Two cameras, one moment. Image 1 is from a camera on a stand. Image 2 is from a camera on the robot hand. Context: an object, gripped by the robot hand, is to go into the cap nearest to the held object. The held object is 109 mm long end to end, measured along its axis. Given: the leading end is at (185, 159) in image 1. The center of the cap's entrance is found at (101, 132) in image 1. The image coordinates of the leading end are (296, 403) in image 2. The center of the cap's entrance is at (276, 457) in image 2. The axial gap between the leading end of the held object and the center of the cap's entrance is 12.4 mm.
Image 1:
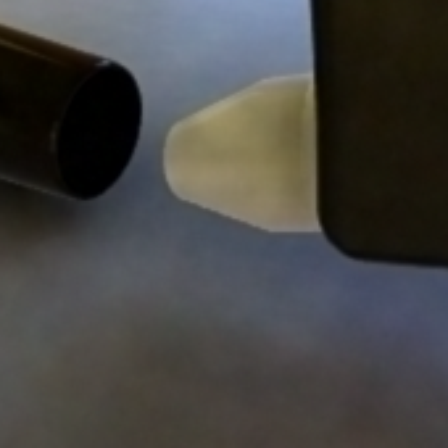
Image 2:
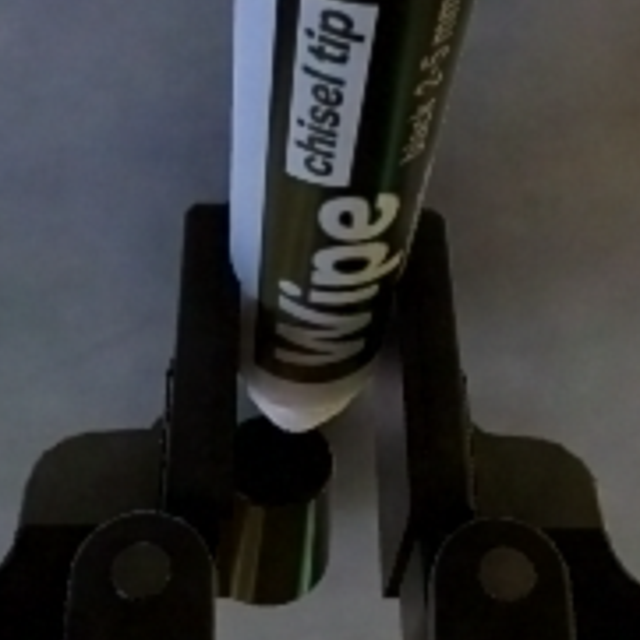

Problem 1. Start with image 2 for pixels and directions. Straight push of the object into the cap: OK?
Not yet. Swing the object's back end 17° away from the camera, pivoting on its leading end. Move the object 1.8 mm left. Then guide it straight in.
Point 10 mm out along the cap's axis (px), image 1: (174, 155)
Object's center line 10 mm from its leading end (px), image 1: (274, 154)
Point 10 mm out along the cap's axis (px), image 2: (281, 411)
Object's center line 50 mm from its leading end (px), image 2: (326, 197)
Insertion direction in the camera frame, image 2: [-0.13, 0.77, 0.63]
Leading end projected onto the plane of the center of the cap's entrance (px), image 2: (289, 461)
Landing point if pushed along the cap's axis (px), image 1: (91, 131)
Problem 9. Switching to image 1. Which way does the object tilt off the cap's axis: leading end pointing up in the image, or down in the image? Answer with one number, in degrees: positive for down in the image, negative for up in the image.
16
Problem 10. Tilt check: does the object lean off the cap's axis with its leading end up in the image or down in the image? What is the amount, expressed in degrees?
Down, 16°
